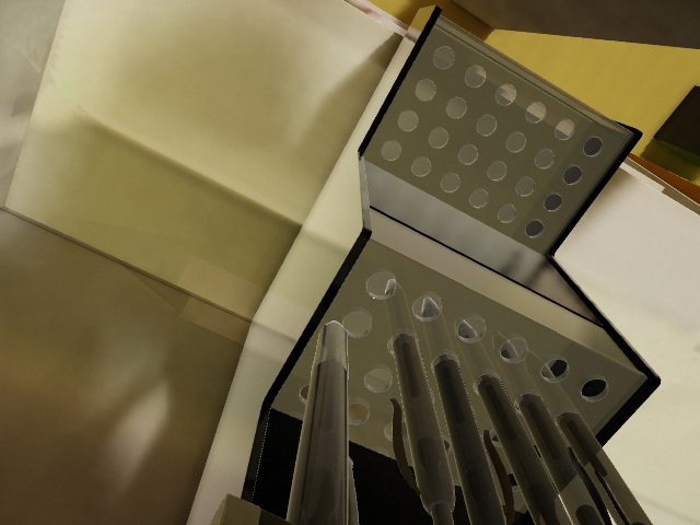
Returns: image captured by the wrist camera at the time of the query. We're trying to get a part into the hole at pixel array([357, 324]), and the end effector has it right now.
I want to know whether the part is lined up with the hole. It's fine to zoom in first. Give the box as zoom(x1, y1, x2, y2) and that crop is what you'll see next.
zoom(290, 280, 410, 400)
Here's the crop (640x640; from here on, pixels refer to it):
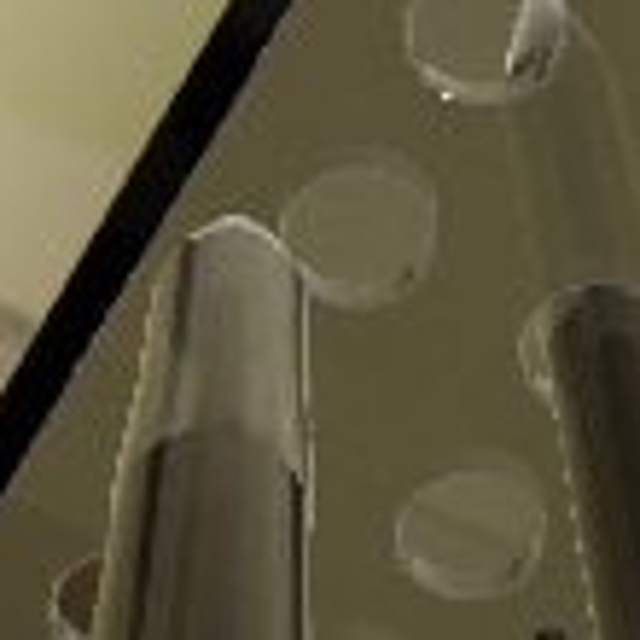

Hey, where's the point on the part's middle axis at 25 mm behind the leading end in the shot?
x=226, y=345

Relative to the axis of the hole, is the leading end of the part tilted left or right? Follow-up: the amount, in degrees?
0 deg

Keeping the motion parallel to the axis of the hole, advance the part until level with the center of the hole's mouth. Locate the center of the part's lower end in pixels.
x=237, y=208

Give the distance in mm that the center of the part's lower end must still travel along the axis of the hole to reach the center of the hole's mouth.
4.0 mm

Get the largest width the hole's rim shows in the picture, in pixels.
148

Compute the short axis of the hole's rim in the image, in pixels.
127

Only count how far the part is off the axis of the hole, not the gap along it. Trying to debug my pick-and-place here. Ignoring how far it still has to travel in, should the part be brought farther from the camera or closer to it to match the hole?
Farther

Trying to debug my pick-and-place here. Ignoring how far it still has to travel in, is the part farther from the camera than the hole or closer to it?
Closer

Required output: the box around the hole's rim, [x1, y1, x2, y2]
[285, 174, 432, 301]

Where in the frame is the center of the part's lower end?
x=235, y=236

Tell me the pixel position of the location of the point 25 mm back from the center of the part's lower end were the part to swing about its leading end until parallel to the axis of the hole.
x=222, y=437

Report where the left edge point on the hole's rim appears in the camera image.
x=283, y=235

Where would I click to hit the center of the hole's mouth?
x=358, y=237

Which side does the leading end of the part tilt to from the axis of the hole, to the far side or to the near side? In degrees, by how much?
15 deg to the far side

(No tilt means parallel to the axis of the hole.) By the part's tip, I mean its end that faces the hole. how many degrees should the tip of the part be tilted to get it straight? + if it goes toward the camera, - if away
+15°

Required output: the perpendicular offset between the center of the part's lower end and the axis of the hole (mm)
9.2
